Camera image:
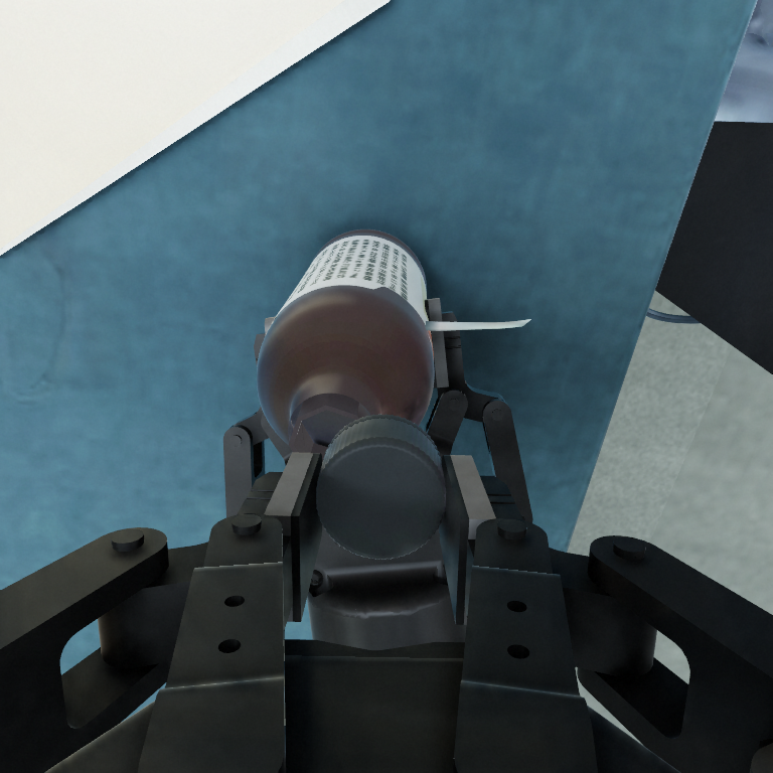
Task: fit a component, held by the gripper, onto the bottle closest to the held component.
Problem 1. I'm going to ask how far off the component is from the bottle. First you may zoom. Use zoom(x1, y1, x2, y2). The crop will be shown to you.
zoom(220, 300, 520, 600)
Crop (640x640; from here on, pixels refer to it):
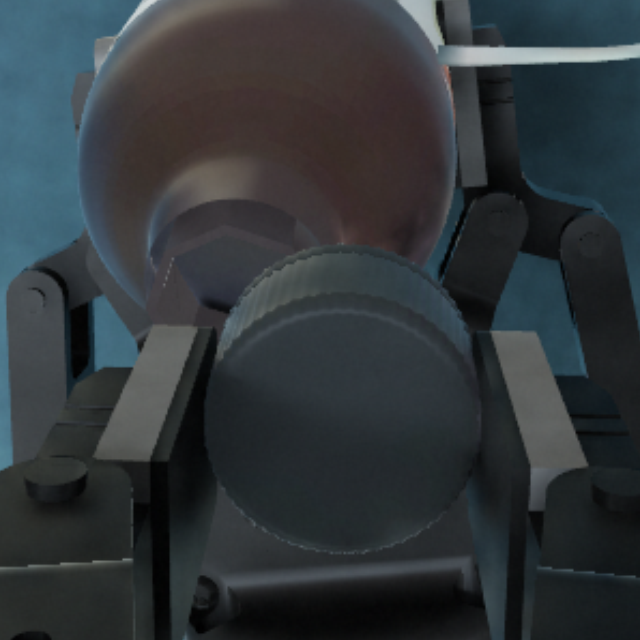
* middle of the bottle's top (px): (234, 305)
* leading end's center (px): (345, 364)
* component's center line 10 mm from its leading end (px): (343, 397)
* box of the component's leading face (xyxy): [218, 242, 473, 482]
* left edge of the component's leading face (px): (219, 345)
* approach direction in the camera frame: [0.03, -0.39, 0.92]
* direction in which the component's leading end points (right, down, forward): [0.01, -0.24, 0.97]
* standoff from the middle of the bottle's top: 28.0 mm
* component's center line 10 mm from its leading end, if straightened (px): (342, 410)
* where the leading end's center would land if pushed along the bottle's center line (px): (352, 259)

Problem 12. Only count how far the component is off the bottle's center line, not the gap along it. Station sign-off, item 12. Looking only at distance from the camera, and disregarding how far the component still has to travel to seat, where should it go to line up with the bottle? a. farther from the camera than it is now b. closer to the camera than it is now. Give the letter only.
a

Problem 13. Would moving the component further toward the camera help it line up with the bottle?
No

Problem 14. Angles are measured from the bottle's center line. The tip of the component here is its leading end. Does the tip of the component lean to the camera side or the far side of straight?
It leans to the far side, by 9.2°.

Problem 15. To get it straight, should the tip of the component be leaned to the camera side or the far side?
Lean it 9.2° to the camera side.
